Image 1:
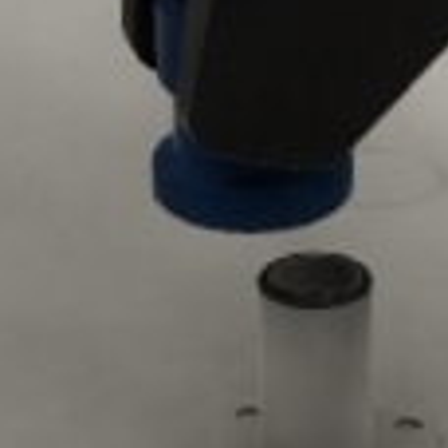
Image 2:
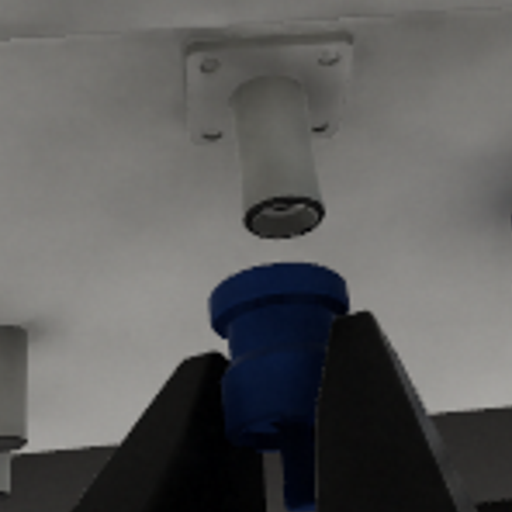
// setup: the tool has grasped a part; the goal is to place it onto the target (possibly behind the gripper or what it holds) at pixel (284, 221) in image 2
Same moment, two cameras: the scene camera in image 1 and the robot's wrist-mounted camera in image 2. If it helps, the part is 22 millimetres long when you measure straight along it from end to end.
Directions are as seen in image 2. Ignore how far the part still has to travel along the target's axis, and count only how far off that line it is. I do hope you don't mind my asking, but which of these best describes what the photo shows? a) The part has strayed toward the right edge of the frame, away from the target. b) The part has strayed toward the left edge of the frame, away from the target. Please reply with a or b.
b
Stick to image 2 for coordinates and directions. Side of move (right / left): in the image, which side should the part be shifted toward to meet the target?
Right
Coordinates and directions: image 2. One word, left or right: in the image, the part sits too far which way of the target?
left
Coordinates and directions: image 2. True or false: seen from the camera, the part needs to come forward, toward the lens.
True
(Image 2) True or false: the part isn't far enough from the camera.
False
